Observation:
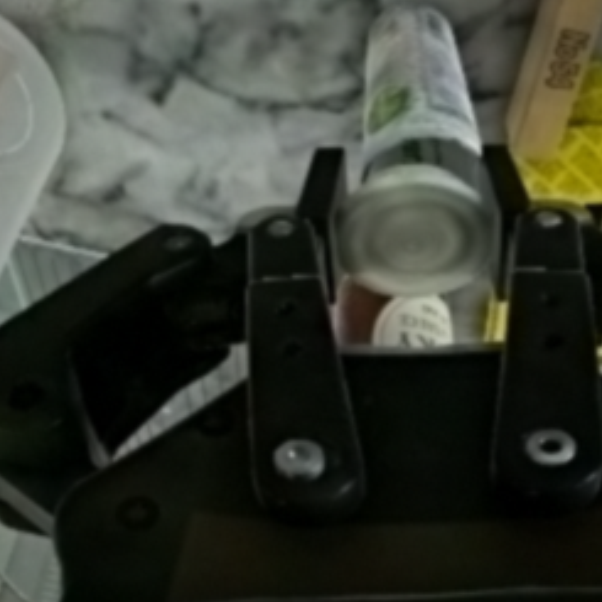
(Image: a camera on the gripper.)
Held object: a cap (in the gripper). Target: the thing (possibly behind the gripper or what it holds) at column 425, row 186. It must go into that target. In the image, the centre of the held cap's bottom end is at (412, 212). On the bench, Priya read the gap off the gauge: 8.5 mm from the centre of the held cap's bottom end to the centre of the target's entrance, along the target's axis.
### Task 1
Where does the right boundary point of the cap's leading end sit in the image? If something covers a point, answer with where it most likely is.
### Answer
(474, 207)
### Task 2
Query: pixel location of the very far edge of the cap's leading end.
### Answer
(416, 255)
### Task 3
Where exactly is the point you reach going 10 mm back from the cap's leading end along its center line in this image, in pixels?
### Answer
(414, 242)
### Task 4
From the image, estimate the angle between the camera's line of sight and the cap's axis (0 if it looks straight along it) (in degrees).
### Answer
41
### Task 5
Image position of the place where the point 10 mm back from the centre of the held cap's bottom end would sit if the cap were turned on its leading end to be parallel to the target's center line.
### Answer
(414, 242)
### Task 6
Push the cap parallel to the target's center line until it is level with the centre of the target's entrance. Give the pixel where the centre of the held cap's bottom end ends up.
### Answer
(411, 189)
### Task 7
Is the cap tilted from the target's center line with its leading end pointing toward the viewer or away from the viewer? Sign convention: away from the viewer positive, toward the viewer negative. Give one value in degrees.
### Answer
-1
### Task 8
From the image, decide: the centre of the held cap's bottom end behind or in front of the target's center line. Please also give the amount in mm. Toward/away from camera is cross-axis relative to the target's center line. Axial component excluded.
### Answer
0.5 mm behind
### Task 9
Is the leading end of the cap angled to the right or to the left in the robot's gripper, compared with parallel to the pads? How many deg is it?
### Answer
0°
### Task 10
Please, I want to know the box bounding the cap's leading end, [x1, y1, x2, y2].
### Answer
[351, 163, 474, 255]
